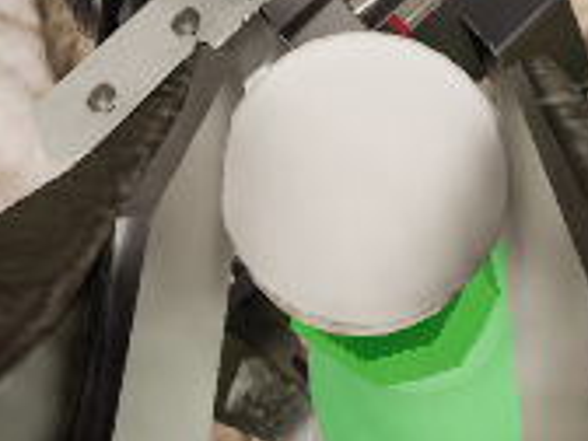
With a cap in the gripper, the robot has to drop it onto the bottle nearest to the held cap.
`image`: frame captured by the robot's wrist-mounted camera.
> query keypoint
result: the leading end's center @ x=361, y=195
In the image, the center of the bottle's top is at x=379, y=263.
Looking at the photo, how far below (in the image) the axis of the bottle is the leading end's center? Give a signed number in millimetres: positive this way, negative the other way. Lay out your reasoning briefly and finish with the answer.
Leading end at x=361, y=195, bottle at x=379, y=263
Gap along the axis ≈ 8.1 mm
Pushed straight on, it lands at x=378, y=211
Its miss has a component of 52.4 px toward the top of the picture
Scale that way ≈ 8.69 px/mm
Offset = 52.4 / 8.69 = 6.0 mm
Answer: -6.0
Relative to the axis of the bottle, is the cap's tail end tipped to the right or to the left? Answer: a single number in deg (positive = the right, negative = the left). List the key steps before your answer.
Leading end at x=361, y=195
10 mm back along its center line: x=363, y=180
If it were straight, that would be at x=337, y=173
The difference has a component of 25.0 px to the right
At about 9.19 px/mm, that's 25.0 / 9.19 = 2.7 mm
Its tail end leans asin(2.7 / 10) = 16° that way, so its leading end points to the left
Answer: 16
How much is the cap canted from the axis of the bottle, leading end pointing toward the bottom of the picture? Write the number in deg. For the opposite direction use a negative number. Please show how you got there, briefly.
Leading end at x=361, y=195
10 mm back along its center line: x=363, y=180
If it were straight, that would be at x=337, y=173
The difference has a component of 7.1 px toward the bottom of the picture
At about 9.42 px/mm, that's 7.1 / 9.42 = 0.8 mm
Its tail end leans asin(0.8 / 10) = 5° that way, so its leading end points toward the top of the picture
Answer: -5
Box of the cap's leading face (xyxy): [228, 66, 493, 334]
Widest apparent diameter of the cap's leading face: 271 px
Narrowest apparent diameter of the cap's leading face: 265 px
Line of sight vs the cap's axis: 9°
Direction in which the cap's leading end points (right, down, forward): [-0.04, 0.37, 0.93]
